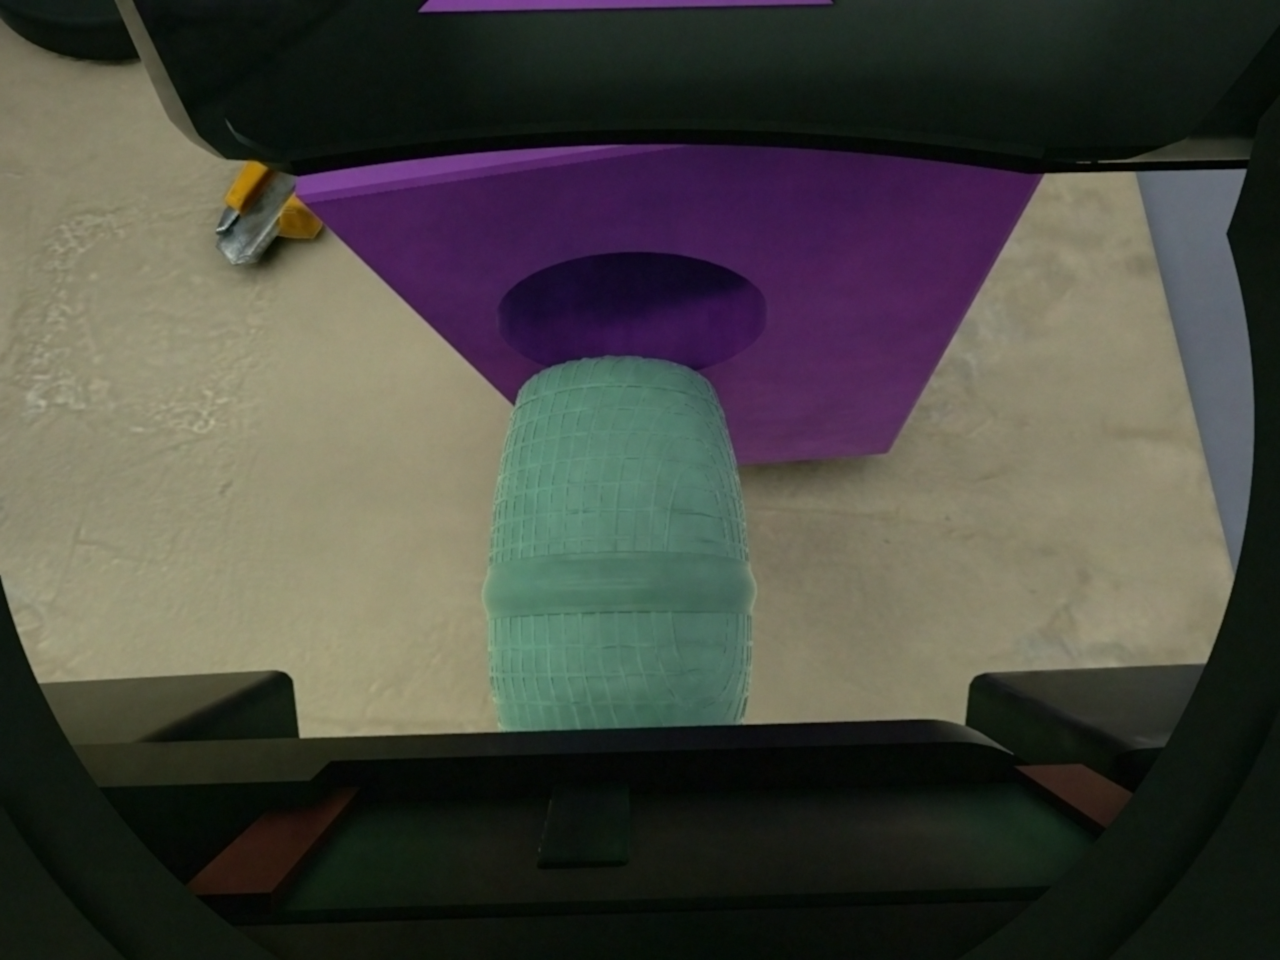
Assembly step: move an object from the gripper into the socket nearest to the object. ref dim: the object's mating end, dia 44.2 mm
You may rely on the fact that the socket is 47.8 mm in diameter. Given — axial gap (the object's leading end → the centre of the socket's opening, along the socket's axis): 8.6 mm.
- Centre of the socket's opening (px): [632, 327]
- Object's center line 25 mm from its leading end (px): [619, 520]
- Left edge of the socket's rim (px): [497, 329]
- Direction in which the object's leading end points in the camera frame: [-0.02, -0.97, 0.24]
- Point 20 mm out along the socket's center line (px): [635, 434]
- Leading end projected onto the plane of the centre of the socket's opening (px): [616, 342]
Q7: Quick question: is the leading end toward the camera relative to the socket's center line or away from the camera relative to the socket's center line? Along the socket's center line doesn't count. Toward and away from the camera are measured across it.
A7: Away
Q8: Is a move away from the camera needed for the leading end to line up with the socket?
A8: No
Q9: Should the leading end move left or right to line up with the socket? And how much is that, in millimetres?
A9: Right, 3.0 mm
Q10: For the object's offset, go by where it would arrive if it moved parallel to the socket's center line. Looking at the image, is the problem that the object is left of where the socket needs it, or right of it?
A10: It's left of it.
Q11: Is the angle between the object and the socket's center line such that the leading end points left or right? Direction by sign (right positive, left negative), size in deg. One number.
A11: 0
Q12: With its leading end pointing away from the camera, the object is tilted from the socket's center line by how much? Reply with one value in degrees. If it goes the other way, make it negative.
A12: -1
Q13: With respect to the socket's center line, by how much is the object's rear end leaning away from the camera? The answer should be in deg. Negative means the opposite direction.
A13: +1
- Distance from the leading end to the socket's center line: 6.9 mm
